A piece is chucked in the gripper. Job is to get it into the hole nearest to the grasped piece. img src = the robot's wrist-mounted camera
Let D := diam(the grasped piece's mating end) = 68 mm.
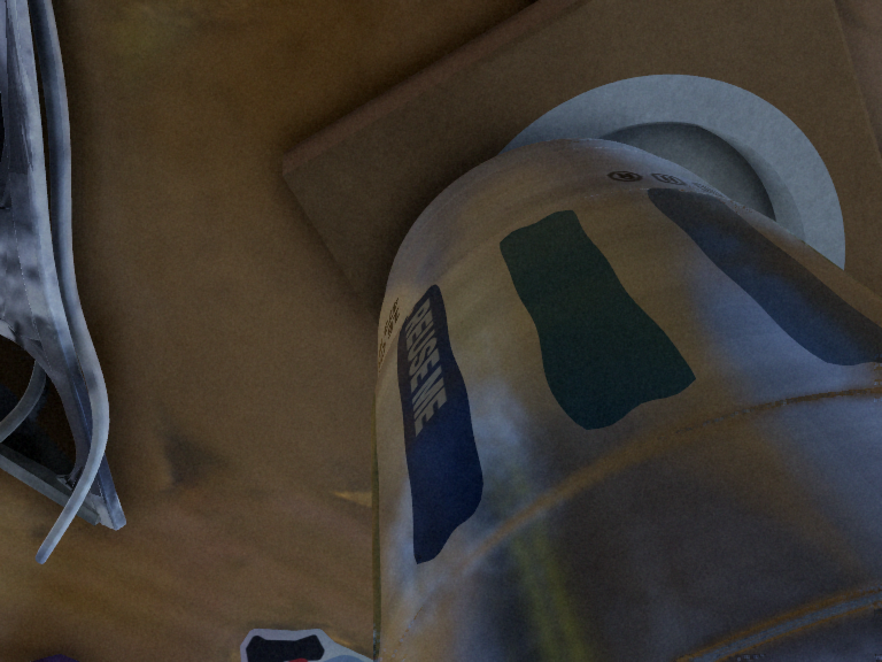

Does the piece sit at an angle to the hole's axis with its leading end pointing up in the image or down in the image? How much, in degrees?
Up, 11°
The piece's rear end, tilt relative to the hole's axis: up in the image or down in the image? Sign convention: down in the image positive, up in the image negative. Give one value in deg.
11
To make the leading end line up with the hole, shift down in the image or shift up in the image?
Down
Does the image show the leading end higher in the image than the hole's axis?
Yes
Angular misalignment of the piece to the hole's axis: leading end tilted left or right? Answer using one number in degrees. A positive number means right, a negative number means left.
2
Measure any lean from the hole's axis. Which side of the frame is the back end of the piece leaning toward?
Left
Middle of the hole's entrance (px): (646, 300)
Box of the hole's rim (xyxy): [476, 121, 807, 453]
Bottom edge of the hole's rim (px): (631, 453)
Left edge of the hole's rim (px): (476, 310)
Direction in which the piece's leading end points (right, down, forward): [-0.13, -0.53, 0.84]
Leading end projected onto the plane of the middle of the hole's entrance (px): (543, 290)
